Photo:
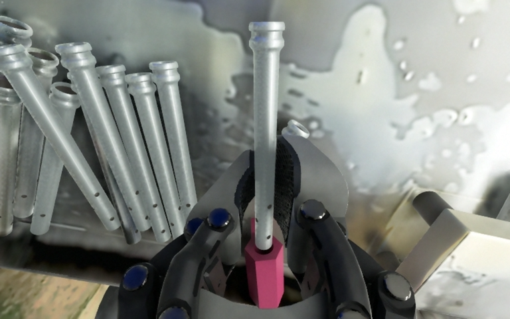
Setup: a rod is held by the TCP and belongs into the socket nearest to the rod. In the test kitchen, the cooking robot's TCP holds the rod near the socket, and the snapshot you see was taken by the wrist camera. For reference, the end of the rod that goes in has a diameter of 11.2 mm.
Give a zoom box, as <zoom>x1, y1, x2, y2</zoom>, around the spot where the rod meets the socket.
<zoom>210, 180, 310, 280</zoom>
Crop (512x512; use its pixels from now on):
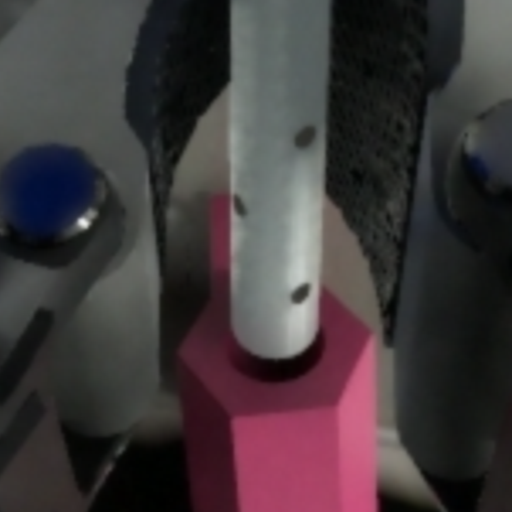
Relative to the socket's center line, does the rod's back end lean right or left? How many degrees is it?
right, 3 degrees
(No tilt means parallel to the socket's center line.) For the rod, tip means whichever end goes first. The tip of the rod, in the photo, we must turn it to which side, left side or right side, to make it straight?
right
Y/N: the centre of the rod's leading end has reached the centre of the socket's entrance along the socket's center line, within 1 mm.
yes
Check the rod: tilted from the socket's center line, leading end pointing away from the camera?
yes
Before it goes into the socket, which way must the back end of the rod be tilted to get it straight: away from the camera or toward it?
The back end must be tilted 2° away from the camera.
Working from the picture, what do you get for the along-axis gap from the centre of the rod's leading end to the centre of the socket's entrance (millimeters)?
1 mm
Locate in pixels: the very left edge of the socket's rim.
[223, 344]
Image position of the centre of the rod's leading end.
[274, 326]
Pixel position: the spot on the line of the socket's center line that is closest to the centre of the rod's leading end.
[274, 337]
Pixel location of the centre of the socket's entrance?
[274, 341]
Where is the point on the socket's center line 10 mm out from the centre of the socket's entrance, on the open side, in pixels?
[270, 283]
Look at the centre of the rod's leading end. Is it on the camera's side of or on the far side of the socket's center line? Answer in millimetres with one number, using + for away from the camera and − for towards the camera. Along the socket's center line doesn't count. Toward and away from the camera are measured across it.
2
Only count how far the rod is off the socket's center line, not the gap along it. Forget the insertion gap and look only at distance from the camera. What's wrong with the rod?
Too far from the camera.
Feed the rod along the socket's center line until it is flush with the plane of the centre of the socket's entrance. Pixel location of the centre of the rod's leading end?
[275, 330]
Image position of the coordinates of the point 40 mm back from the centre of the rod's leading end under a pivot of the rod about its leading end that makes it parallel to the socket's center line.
[258, 70]
